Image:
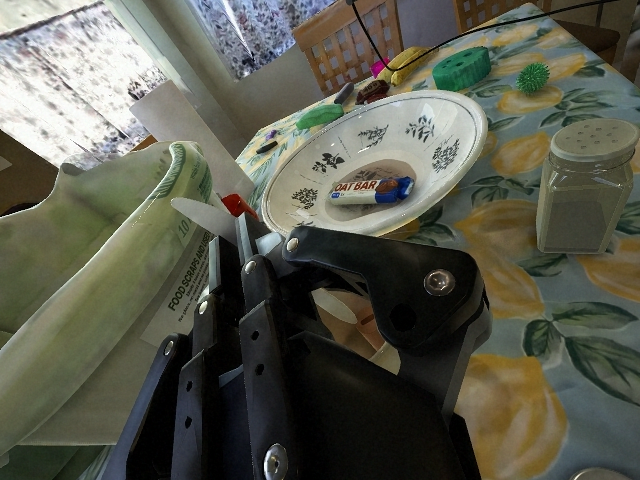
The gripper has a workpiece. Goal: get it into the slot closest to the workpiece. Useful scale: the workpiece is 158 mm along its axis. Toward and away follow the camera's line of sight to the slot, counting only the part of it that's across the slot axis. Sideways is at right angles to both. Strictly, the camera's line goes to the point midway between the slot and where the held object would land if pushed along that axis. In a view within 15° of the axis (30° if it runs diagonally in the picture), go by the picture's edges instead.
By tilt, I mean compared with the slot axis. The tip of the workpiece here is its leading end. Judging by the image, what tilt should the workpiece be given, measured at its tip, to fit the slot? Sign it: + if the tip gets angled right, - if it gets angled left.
-8.3°
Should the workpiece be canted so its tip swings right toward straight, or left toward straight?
Left
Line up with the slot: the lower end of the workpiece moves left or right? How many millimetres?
Right, 8.9 mm
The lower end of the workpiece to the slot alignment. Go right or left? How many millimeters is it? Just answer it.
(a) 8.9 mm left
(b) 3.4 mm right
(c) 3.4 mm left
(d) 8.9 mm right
d
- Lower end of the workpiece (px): (356, 322)
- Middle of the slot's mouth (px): (368, 319)
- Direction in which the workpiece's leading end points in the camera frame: [0.58, 0.55, 0.59]
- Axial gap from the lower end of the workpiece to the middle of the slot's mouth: 4.4 mm
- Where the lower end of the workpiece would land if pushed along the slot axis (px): (358, 324)
